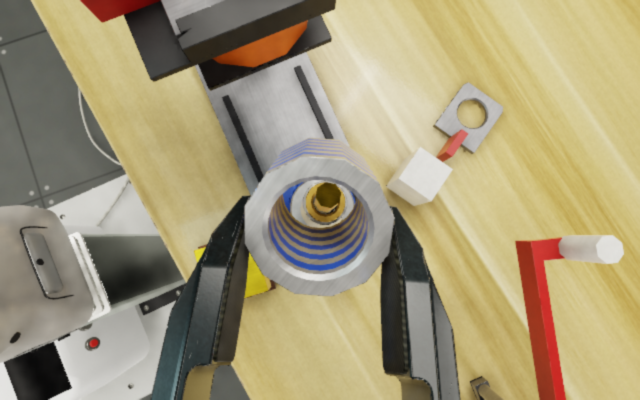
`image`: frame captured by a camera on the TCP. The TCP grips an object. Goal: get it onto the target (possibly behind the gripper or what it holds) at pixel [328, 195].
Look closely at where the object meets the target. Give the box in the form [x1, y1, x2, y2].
[230, 100, 410, 280]
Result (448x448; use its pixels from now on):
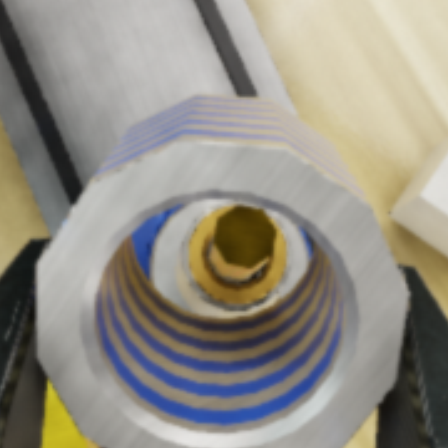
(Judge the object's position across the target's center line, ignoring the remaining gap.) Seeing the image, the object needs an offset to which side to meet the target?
The right
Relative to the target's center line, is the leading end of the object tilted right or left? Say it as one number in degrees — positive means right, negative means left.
2
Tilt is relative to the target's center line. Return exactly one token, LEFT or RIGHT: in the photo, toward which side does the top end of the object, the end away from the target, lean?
LEFT
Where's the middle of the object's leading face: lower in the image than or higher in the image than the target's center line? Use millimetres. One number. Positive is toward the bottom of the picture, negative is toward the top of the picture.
0
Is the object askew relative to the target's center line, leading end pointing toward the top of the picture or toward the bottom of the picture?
Up
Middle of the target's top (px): x=245, y=236
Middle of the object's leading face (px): x=223, y=229
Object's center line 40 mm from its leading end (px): x=219, y=314
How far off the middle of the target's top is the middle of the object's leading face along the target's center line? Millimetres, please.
Hard to tell when looking along the axis: probably 0 to 15 mm. A look from the side would settle it.
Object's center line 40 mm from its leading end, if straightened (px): x=233, y=191
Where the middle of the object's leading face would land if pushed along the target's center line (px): x=222, y=235
